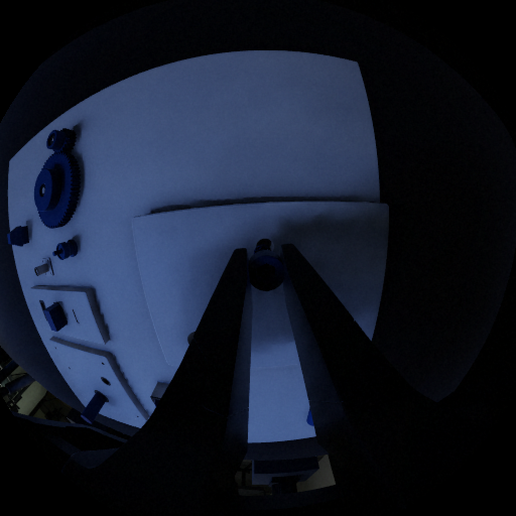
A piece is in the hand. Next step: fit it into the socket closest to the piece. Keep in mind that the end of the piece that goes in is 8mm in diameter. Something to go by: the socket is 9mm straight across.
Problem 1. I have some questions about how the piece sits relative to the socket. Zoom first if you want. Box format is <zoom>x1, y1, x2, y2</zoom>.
<zoom>210, 180, 320, 290</zoom>
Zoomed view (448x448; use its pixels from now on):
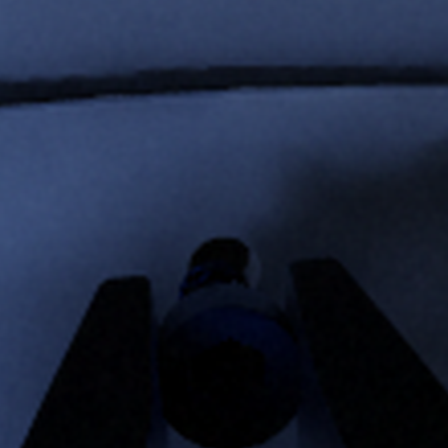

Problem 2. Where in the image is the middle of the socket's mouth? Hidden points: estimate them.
(224, 272)

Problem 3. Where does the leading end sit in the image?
(214, 293)

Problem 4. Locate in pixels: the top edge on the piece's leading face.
(214, 258)

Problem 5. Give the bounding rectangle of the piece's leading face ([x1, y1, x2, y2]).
[178, 258, 249, 327]

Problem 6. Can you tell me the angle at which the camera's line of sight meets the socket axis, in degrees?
12°

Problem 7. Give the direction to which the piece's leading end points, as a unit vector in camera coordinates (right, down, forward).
[-0.02, -0.28, 0.96]

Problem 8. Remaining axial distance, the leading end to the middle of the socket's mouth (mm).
Hard to tell when looking along the axis: about 9 to 20 mm. A side view would settle it.

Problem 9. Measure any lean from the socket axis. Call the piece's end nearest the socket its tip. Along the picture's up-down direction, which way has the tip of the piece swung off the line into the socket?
Upward

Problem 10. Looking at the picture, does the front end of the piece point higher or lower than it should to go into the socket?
higher

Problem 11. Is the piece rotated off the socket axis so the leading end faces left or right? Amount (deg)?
0°

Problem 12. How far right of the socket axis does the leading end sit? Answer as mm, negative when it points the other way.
-1.7

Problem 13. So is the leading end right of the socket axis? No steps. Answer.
No

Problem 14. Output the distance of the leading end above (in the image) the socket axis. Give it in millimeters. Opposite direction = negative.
-0.2

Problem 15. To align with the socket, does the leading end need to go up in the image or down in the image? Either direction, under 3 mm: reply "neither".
neither
